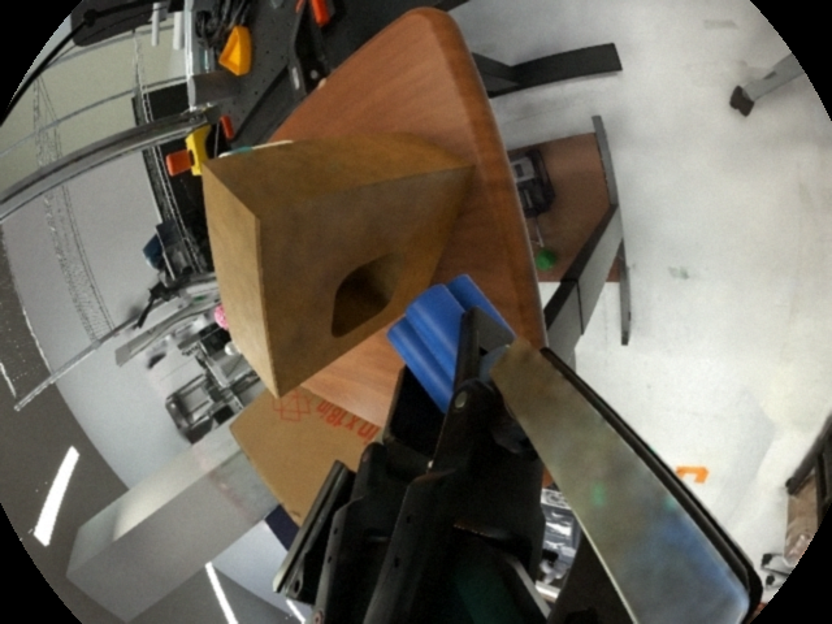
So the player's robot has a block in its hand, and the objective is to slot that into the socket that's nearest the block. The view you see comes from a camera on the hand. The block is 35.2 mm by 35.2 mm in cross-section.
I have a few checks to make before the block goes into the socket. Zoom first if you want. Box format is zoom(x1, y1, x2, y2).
zoom(310, 170, 560, 420)
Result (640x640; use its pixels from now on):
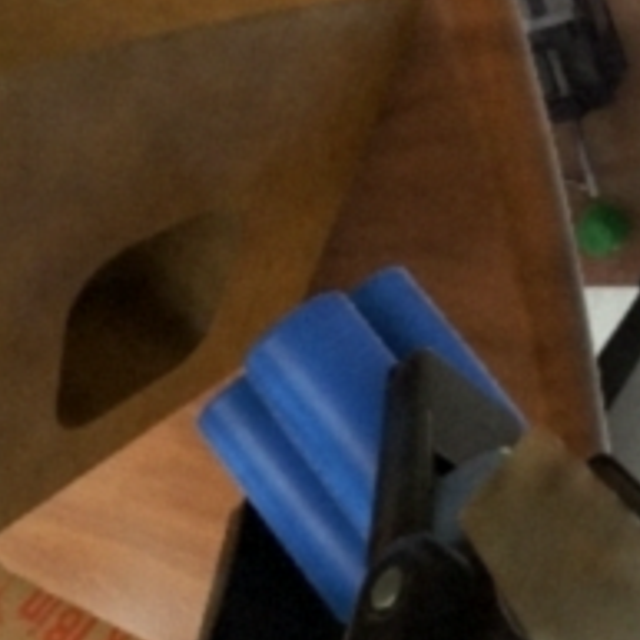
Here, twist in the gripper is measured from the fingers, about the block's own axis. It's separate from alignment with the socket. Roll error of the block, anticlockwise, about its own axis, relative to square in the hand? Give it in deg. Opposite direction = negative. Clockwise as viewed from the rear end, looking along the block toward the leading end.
+10
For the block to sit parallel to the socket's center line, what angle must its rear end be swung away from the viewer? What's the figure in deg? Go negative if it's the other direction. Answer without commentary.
-5
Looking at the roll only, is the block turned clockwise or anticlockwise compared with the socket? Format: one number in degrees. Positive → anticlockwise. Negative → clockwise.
-5
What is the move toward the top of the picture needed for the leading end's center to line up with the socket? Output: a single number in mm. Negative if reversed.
-12
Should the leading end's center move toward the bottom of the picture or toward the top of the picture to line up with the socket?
down
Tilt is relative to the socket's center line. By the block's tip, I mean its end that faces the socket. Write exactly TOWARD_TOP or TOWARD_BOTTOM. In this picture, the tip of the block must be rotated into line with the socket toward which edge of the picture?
TOWARD_BOTTOM
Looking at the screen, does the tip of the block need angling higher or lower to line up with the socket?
Lower
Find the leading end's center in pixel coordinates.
[299, 345]
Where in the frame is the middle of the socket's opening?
[151, 318]
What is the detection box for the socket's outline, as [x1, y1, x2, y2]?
[51, 187, 257, 448]
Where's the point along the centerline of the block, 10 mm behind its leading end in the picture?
[337, 394]
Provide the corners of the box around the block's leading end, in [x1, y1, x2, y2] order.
[177, 254, 419, 438]
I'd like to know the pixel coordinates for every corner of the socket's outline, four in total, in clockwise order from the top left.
[72, 273], [257, 187], [205, 349], [51, 448]
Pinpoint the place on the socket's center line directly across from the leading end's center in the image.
[248, 402]
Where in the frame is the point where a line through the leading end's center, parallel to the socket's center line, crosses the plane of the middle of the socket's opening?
[200, 266]
